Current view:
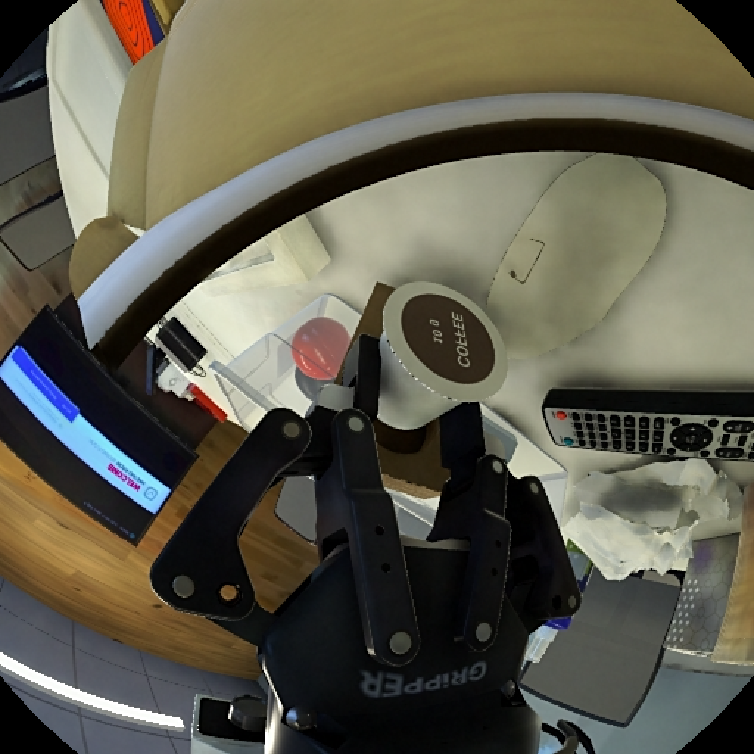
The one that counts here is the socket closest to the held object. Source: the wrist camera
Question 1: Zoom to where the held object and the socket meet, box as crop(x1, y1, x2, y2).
crop(270, 290, 480, 500)
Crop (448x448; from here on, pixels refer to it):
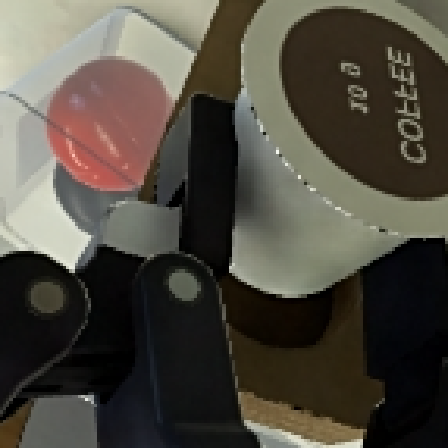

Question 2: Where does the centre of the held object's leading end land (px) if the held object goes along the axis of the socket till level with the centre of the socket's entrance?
(254, 250)

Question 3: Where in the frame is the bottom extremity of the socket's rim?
(287, 348)

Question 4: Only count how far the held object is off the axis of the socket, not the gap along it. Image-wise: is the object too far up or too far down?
Too far up

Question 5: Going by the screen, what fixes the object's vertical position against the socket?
Bring it lower

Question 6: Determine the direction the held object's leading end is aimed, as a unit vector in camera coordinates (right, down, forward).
[-0.35, 0.48, 0.81]

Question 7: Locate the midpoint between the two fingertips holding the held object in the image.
(304, 163)

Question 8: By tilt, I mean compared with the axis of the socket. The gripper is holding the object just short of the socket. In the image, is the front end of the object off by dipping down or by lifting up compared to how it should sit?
down

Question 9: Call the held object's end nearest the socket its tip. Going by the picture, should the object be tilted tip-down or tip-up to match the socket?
tip-up

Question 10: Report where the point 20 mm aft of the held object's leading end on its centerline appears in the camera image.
(320, 170)

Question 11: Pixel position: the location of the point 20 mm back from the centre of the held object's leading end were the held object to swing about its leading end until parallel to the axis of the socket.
(304, 178)

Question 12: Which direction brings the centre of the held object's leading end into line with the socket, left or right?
right

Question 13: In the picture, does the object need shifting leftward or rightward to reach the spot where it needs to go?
It needs shifting rightward.

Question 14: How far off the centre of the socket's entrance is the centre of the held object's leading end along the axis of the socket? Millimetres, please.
22.1 mm

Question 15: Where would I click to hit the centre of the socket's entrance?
(285, 261)

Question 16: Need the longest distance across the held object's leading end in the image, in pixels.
173 px

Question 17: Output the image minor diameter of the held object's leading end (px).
138 px
